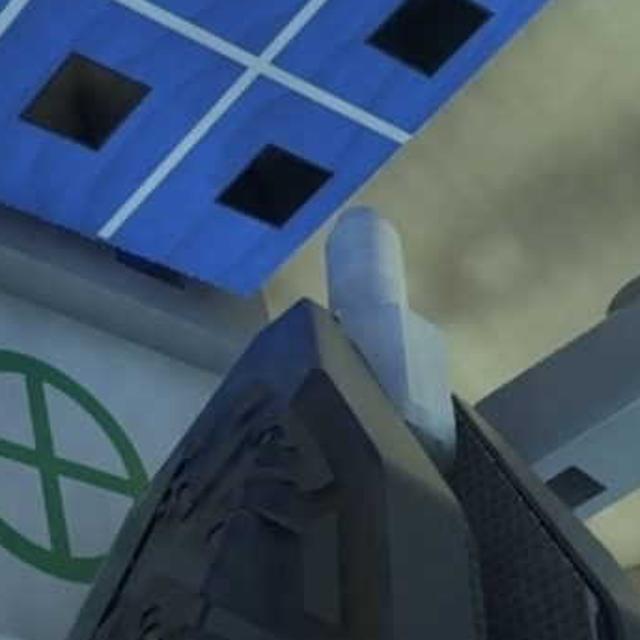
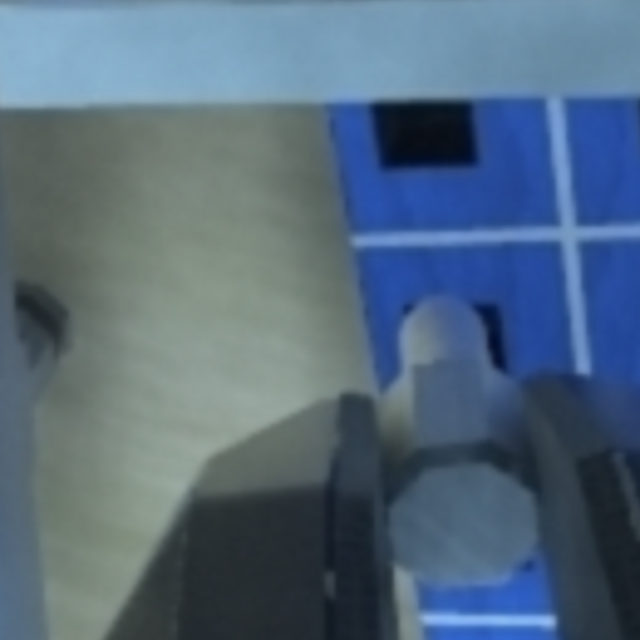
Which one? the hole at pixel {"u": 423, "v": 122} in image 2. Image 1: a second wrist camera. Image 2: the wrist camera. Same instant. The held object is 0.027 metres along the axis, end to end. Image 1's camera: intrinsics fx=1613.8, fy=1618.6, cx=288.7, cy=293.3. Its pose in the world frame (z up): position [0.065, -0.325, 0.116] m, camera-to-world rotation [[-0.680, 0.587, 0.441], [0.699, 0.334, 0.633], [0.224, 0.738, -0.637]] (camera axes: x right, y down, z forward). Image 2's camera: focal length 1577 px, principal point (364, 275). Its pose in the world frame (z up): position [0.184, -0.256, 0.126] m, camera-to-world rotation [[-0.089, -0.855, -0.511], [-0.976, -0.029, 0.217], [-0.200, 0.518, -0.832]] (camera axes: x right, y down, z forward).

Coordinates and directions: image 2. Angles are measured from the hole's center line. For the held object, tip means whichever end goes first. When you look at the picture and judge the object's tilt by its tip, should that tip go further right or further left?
The tip should go further right.

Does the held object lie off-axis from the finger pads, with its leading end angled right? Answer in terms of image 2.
yes

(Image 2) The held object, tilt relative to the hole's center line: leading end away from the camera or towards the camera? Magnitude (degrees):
8° away

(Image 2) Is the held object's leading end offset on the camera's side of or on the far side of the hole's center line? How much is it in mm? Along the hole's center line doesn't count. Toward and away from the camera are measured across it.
8 mm to the far side

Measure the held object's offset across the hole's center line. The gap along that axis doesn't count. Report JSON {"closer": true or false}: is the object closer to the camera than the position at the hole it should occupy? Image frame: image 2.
{"closer": false}
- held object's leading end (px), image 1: (360, 223)
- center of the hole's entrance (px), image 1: (274, 187)
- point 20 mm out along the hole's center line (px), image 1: (324, 347)
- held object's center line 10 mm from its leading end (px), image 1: (367, 303)
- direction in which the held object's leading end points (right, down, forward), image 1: [-0.03, -0.68, 0.73]
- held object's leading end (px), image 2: (440, 316)
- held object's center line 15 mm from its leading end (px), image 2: (452, 421)
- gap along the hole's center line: 15 mm
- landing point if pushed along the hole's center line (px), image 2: (468, 224)
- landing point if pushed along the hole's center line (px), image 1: (320, 109)
